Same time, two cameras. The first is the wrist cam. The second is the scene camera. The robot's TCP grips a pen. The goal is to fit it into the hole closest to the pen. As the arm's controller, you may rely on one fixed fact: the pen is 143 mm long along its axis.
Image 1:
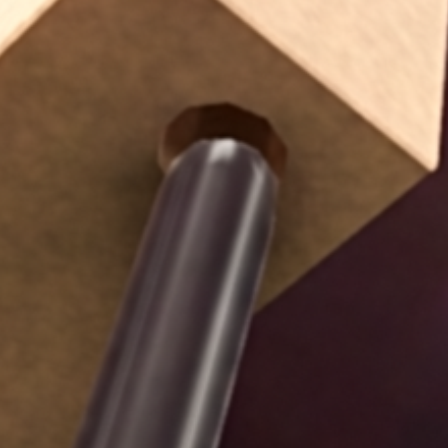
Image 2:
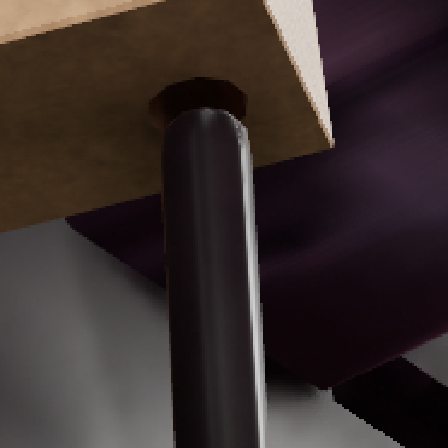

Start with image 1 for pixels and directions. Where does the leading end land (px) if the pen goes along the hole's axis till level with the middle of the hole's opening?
[230, 158]

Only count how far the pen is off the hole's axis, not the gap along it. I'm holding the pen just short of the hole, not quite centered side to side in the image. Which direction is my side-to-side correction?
Leftward.

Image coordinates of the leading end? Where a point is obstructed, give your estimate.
[226, 175]

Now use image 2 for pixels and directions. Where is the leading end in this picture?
[204, 128]

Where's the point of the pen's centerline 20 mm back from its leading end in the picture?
[213, 300]

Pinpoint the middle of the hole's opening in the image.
[197, 108]

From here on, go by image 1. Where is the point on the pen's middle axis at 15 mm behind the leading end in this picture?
[186, 308]

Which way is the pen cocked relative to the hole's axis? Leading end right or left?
Right

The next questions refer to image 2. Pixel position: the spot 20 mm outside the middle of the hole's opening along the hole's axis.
[221, 279]

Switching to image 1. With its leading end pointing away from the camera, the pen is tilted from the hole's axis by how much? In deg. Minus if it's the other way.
-2

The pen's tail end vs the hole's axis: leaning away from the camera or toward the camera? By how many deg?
Away, 2°

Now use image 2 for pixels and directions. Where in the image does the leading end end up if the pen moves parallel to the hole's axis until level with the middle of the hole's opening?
[201, 110]

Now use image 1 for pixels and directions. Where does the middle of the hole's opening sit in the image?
[222, 156]

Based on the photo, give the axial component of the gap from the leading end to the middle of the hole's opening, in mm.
2 mm

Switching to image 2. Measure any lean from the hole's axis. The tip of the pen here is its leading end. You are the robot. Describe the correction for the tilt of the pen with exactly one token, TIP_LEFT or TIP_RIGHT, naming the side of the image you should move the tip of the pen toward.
TIP_LEFT
